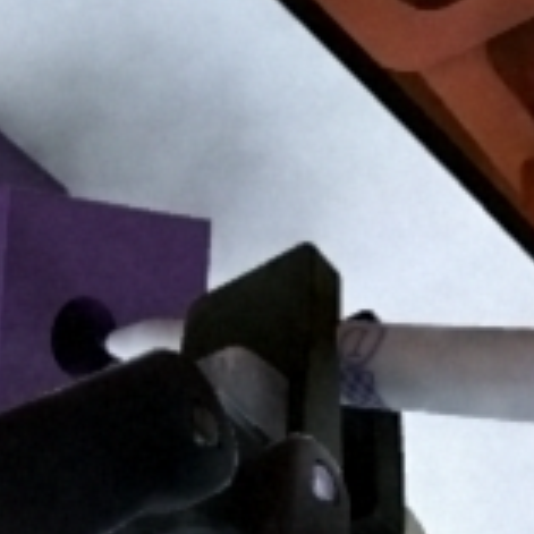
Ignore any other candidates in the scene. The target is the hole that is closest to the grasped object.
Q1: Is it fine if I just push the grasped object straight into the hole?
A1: Not yet. Swing the grasped object's tail end 8° away from the camera, pivoting on its leading end. Then slide it straight in.

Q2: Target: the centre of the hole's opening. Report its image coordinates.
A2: (84, 338)

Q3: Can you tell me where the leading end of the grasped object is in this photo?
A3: (95, 340)

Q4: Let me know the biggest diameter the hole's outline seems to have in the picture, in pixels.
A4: 84

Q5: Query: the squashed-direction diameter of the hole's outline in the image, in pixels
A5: 66

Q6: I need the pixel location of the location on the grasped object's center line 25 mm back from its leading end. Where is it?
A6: (178, 348)

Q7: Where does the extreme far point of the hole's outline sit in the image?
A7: (117, 340)

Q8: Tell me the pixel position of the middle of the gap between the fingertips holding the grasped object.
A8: (290, 322)

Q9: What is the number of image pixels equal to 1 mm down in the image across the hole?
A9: 5.8

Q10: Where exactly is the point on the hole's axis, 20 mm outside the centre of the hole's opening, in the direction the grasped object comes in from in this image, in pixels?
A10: (161, 343)

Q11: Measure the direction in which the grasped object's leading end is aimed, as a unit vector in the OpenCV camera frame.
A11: [-0.59, 0.07, 0.80]

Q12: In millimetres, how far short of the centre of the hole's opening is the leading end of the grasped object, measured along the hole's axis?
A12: 3 mm

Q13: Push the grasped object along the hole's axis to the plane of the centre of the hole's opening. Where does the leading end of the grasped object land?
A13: (84, 339)

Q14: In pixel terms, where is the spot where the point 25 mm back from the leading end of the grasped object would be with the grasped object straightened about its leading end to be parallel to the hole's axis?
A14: (195, 347)

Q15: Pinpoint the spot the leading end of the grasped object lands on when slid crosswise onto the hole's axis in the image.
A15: (95, 338)

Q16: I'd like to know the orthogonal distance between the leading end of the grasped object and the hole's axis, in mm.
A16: 0
